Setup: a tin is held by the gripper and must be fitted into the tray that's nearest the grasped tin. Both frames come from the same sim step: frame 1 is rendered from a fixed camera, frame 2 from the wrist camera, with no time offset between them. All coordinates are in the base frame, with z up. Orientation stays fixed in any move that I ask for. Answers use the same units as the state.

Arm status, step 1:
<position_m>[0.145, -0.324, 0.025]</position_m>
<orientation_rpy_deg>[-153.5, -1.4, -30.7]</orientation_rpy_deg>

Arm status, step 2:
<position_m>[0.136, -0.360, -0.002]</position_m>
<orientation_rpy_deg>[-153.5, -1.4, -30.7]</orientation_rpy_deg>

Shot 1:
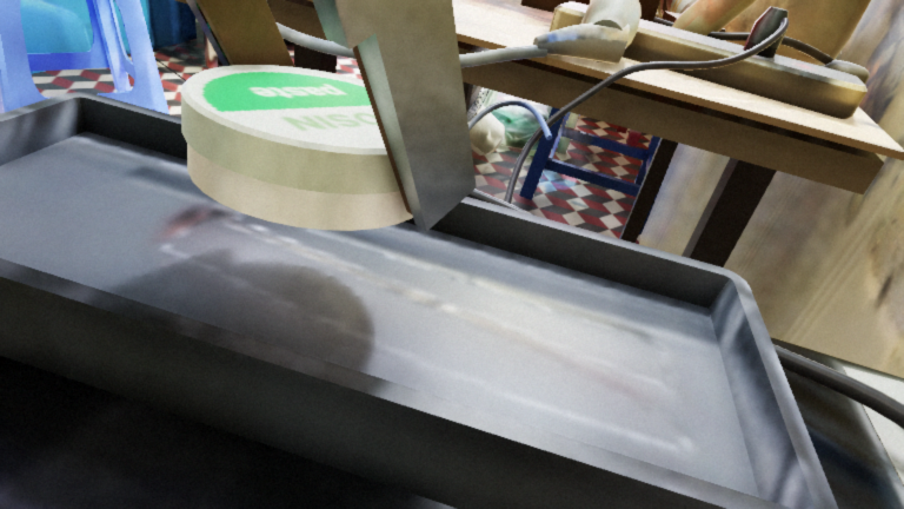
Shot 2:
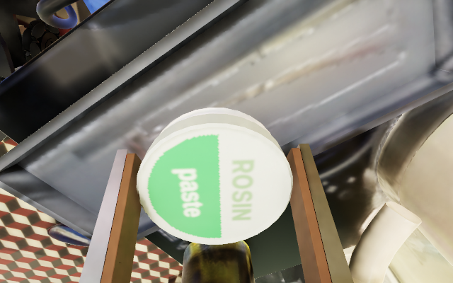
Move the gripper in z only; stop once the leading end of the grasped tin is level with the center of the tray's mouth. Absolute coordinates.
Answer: [0.136, -0.360, -0.025]
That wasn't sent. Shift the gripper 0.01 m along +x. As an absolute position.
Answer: [0.146, -0.360, -0.002]
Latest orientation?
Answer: [-153.5, -1.4, -30.7]
